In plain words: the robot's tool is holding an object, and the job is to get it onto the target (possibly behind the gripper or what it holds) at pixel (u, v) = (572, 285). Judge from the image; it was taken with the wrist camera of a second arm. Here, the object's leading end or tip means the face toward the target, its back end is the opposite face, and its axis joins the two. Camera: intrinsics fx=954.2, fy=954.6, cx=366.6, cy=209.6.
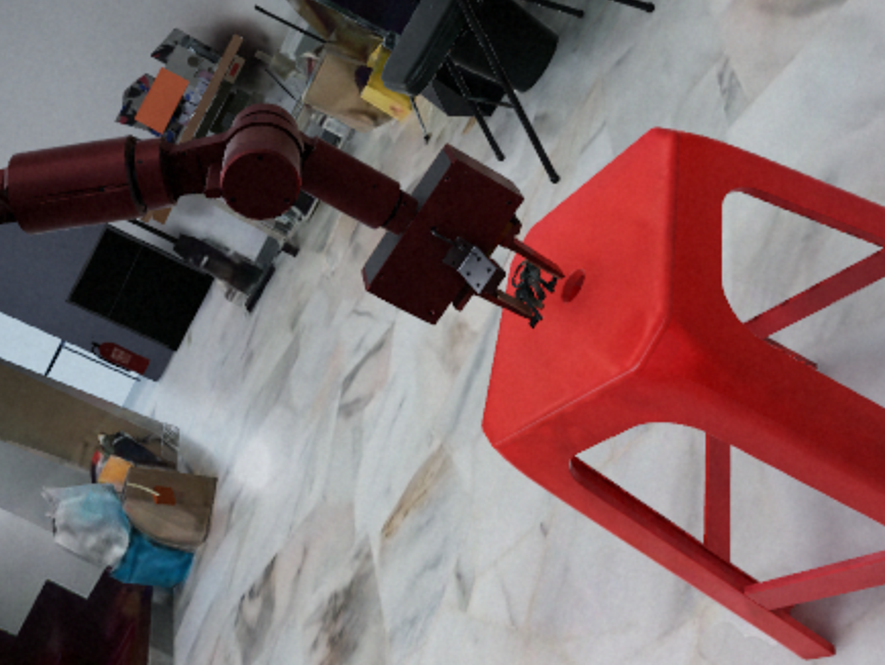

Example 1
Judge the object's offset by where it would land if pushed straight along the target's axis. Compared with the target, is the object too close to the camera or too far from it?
Too close

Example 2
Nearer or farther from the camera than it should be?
nearer

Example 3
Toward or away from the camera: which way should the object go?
Away from the camera

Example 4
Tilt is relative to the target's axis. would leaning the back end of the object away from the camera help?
yes

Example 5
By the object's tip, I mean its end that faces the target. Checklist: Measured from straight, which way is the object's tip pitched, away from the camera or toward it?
The tip is pitched 3.1° away from the camera.

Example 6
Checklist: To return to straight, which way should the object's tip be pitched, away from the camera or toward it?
The tip should be pitched 3.1° toward the camera.

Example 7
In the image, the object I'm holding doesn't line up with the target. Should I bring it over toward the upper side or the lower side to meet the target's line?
upper

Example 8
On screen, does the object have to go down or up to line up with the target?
Up

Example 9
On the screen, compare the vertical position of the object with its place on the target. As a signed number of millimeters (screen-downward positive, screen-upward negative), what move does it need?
-17.0 mm
